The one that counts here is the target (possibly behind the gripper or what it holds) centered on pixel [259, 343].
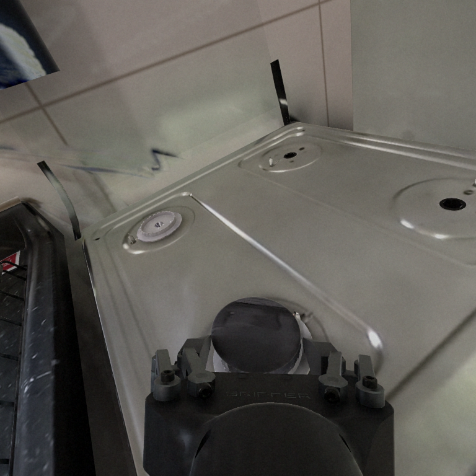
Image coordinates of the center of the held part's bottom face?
(255, 332)

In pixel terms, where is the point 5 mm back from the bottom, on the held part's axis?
(255, 327)

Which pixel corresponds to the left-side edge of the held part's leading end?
(211, 342)

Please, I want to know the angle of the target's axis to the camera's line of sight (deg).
32.9

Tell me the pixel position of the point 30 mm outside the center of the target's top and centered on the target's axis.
(250, 322)

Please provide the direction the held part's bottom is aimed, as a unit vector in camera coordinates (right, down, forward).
[0.01, 0.85, 0.52]

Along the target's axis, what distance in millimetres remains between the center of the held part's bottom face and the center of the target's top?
10.9 mm

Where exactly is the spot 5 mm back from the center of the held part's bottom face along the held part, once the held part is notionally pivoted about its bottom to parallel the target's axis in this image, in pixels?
(254, 328)

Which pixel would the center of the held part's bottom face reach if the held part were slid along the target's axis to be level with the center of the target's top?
(258, 339)

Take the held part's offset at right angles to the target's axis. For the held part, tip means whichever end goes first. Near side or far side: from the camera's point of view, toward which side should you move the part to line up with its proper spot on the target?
Near side

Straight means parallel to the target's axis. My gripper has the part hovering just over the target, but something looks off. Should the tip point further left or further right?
Further right.

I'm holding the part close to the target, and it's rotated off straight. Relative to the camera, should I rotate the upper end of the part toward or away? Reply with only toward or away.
toward

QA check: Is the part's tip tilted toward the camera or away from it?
The tip is tilted 2.3° toward the camera.
